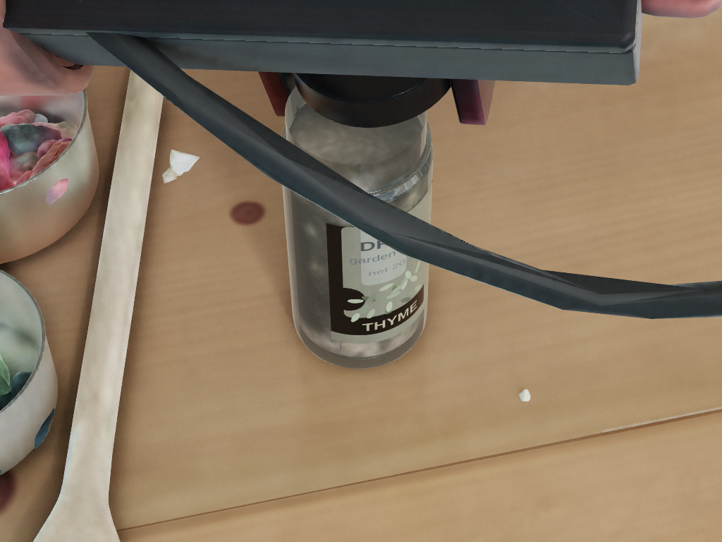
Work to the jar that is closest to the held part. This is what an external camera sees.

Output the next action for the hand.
Tilt the held part's rear end 8 degrees right and 8 degrees farther from the camera, pivoting on its lower end. Move the held part 5.6 mm left and 12.9 mm closer to the camera. Then slide it straight on.
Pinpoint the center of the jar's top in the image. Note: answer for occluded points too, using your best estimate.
[355, 111]
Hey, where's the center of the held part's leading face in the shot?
[377, 58]
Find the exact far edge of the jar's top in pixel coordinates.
[355, 61]
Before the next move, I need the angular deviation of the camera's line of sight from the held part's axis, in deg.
39
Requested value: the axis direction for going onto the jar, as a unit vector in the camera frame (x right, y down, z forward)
[0.01, 0.62, 0.79]
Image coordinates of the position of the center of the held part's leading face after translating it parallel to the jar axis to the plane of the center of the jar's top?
[377, 74]
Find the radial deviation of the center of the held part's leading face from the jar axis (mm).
14.1
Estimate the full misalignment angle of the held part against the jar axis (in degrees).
11
